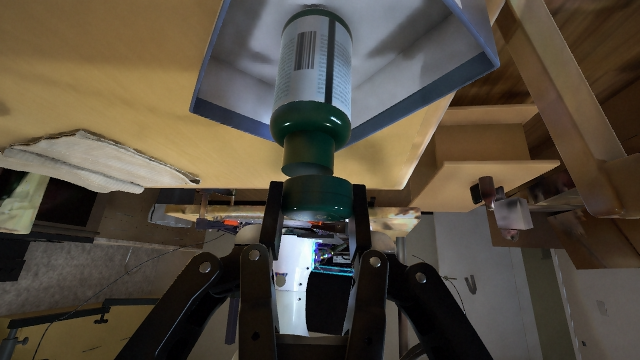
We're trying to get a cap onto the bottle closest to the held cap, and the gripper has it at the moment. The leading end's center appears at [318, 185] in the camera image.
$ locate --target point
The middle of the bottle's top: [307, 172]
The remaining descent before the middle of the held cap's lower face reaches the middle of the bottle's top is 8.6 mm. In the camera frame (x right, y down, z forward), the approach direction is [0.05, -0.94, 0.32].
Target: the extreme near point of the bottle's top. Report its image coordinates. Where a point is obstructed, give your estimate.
[307, 162]
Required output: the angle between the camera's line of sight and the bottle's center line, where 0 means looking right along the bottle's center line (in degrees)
70 degrees
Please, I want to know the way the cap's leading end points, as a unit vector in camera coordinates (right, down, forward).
[0.03, -0.95, 0.31]
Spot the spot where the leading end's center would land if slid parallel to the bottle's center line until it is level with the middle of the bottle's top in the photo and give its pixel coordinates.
[318, 171]
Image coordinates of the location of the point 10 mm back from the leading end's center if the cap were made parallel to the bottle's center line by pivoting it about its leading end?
[317, 202]
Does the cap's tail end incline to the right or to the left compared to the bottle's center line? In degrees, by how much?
right, 1 degree
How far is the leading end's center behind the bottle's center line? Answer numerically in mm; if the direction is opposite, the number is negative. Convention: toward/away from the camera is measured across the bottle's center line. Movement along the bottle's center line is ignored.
-3.1
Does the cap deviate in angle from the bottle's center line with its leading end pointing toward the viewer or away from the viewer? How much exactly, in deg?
toward, 1 degree
